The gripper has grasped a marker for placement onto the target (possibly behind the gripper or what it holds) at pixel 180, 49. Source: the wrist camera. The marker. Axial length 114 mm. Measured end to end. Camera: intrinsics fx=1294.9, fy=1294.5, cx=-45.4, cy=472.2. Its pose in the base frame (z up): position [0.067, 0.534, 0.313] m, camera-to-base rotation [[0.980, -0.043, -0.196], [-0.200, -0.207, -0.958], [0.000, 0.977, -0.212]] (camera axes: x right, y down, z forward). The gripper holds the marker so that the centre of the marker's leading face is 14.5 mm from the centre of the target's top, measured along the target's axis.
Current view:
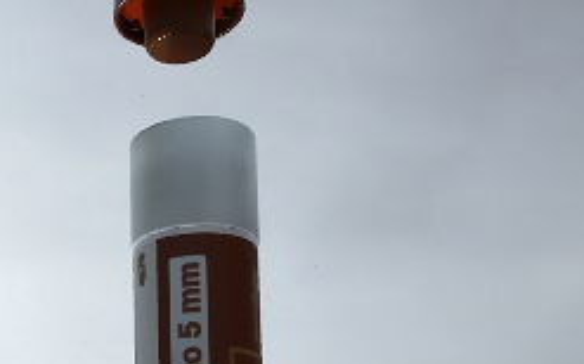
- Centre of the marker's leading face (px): (192, 143)
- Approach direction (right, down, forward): [0.00, -0.98, 0.21]
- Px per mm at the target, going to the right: 7.0
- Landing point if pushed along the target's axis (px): (188, 50)

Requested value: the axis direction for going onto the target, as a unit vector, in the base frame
[0.00, 0.00, -1.00]

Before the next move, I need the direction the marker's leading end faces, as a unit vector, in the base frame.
[0.01, 0.02, -1.00]

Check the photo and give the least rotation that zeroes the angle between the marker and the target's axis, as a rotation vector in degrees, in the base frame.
[-1, 1, 0]
